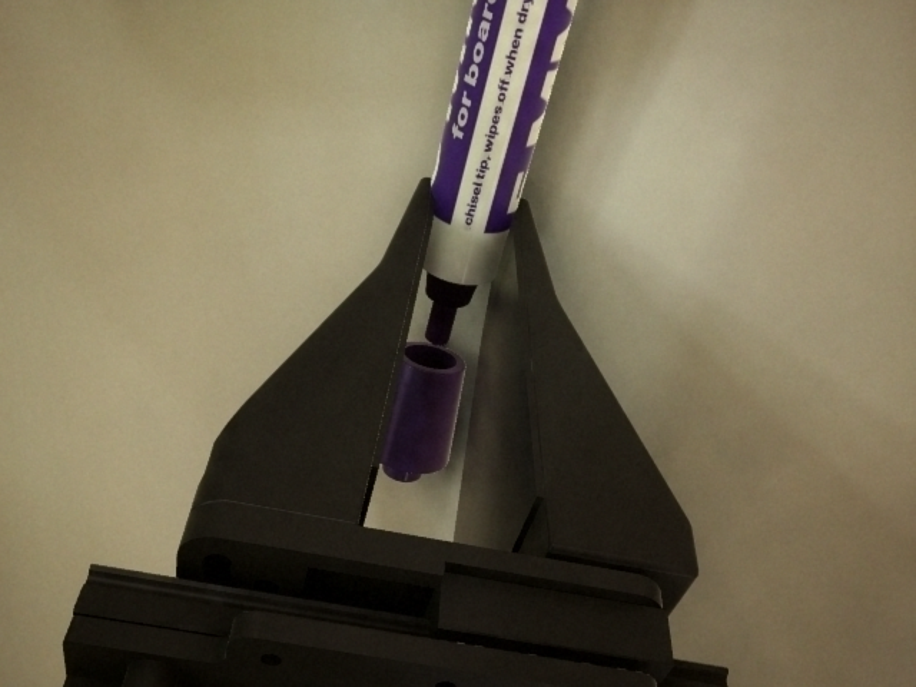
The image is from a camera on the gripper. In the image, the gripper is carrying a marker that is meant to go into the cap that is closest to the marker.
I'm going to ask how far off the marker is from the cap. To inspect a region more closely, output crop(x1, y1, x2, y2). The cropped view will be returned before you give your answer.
crop(290, 200, 550, 460)
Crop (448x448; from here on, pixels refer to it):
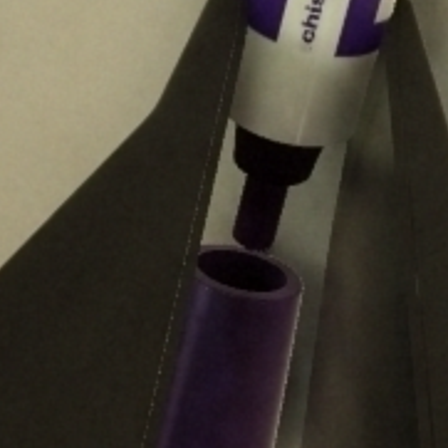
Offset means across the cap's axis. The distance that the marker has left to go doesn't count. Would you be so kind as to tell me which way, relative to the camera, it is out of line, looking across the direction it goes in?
Toward the camera
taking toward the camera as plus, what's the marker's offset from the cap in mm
+3.3 mm
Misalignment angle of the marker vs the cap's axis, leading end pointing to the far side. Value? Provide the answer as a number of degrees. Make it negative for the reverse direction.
10
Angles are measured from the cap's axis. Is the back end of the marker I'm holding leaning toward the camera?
Yes.
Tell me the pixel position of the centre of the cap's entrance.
(241, 270)
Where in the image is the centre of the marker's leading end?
(249, 251)
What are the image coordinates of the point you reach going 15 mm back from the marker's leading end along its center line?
(278, 141)
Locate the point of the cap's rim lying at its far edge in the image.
(246, 252)
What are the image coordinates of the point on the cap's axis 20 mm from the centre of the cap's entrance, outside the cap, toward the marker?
(280, 115)
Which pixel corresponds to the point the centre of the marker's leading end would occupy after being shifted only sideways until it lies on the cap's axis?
(249, 240)
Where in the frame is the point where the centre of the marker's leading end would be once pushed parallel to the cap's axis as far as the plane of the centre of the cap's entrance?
(241, 281)
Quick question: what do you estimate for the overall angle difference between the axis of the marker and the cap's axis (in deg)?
10
